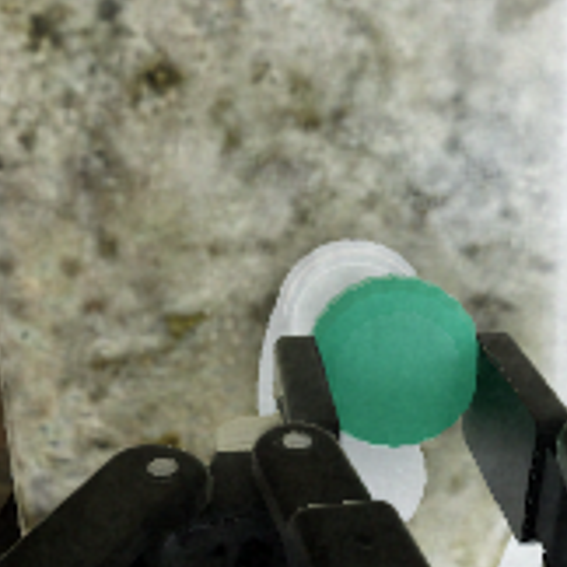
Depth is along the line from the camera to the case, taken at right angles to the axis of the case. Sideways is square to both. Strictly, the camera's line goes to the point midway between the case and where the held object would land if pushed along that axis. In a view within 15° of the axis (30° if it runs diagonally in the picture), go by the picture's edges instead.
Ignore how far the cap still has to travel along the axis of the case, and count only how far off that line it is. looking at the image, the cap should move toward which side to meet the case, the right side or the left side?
the left side
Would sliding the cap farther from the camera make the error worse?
Yes
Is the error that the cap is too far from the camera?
Yes
